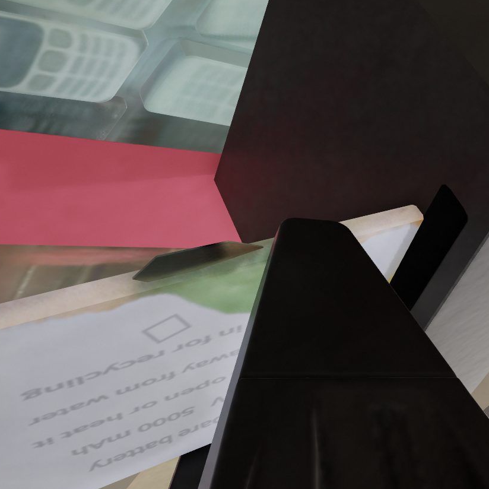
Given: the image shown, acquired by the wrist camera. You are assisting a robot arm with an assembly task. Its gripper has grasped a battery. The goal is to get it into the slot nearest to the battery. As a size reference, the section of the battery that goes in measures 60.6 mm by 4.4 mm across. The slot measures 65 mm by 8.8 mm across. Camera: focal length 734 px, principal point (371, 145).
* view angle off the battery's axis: 57°
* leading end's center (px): (369, 310)

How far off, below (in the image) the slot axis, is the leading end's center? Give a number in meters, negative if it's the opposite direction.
-0.001
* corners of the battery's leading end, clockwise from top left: (414, 204), (427, 222), (332, 394), (322, 378)
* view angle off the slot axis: 57°
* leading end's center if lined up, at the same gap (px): (383, 310)
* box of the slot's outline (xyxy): [331, 180, 470, 410]
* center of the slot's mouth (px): (390, 308)

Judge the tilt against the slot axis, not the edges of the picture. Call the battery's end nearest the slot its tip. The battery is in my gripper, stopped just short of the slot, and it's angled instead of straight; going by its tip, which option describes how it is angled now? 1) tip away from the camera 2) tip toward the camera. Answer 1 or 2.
1

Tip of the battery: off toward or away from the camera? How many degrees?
Away, 2°
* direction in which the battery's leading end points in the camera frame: [0.79, -0.13, 0.59]
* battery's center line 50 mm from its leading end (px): (128, 389)

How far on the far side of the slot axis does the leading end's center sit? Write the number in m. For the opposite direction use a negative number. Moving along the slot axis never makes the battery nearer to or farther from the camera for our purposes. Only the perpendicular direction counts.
0.005

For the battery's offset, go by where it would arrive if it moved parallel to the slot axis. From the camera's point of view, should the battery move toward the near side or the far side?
Toward the near side.

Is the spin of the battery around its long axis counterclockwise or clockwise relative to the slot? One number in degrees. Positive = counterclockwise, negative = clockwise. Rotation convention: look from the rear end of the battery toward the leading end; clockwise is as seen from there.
1

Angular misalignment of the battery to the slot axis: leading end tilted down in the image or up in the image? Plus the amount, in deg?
up, 4°
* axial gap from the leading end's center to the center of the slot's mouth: 0.002 m
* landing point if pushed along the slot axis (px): (375, 308)
